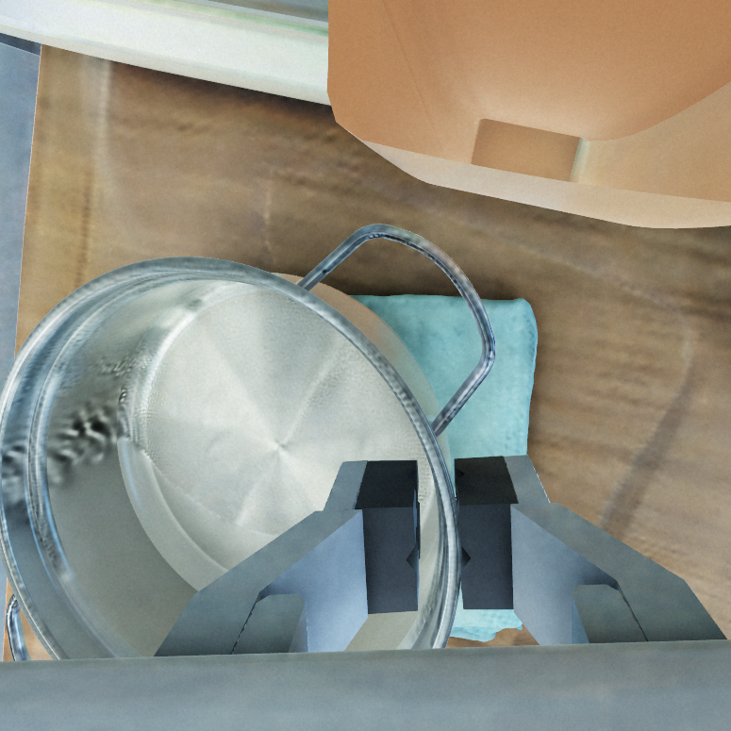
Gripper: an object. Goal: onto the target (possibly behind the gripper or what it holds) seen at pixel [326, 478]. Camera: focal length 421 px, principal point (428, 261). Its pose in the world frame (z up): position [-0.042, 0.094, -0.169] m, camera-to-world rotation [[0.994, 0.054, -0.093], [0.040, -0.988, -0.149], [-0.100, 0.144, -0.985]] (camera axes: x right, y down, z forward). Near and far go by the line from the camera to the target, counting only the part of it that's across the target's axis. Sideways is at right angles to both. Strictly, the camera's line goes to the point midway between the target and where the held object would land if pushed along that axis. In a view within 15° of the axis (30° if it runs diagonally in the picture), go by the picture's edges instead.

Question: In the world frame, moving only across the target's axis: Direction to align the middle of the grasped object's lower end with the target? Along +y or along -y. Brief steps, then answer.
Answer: Move right ≈ 15.2 mm, along [0.87, -0.49, 0.00]
Move farther from the camera ≈ 8.6 mm, along [-0.49, -0.87, 0.00]
y: 15.2 × -0.49 + 8.6 × -0.87 = -14.9 mm
Answer: -y
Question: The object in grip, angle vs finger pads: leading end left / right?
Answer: Right
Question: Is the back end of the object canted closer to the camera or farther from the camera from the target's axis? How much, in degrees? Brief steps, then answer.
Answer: If it were straight, the object would be seen about 39° from end-on
It's seen about 39° from end-on
Its back end leans 39 - 39 = 0°
Answer: 0°
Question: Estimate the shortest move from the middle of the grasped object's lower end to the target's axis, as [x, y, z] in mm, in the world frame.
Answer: [9.0, -14.9, 0.0]
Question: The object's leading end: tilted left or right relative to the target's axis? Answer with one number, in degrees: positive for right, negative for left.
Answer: 7
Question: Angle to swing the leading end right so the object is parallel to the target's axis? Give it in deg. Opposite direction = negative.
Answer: -7
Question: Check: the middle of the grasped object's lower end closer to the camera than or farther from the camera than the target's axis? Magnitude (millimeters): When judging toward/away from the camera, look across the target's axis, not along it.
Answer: 8.6 mm closer
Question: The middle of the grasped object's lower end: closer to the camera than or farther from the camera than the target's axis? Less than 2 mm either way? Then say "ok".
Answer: Closer
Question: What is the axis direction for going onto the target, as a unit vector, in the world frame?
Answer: [0.00, 0.00, -1.00]
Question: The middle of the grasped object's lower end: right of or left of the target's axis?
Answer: Left
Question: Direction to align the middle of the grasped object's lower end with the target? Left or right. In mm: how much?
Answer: 15.2 mm right
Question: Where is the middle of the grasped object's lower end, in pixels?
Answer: (282, 443)
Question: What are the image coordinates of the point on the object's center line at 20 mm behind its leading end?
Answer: (231, 490)
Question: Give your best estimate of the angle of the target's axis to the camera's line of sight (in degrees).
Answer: 40
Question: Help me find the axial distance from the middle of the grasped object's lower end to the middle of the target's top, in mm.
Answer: 8.4
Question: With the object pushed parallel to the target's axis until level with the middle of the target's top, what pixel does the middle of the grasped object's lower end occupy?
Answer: (295, 426)
